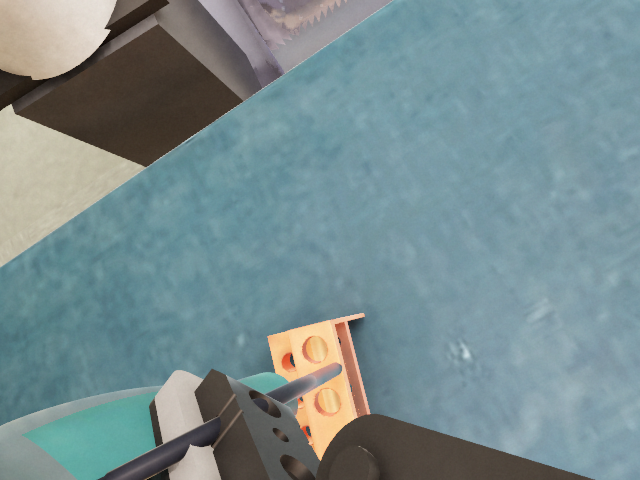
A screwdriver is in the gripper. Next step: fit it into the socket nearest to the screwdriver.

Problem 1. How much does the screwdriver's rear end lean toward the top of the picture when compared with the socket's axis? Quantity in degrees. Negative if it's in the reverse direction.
1
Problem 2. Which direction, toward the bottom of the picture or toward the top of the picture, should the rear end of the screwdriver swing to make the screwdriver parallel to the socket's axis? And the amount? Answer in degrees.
down, 1°
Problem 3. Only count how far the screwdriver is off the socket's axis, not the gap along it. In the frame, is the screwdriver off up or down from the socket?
down
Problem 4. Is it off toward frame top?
No
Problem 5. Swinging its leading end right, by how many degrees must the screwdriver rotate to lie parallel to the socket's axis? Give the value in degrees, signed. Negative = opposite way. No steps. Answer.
-1
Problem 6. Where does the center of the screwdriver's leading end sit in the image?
(340, 366)
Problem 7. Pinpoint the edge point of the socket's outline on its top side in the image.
(314, 336)
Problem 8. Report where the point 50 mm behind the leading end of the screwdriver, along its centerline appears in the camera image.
(310, 382)
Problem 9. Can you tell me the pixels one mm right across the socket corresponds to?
2.0
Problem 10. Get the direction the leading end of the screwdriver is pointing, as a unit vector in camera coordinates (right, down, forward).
[0.26, 0.11, 0.96]
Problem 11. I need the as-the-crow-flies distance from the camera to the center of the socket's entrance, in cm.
26.9 cm
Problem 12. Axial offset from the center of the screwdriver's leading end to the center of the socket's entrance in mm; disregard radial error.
8.9 mm
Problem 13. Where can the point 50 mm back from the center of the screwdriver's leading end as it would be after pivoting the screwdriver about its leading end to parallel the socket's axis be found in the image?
(312, 384)
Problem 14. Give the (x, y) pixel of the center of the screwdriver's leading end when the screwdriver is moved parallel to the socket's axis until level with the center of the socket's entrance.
(344, 364)
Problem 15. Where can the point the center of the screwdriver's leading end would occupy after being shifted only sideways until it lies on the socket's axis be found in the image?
(309, 351)
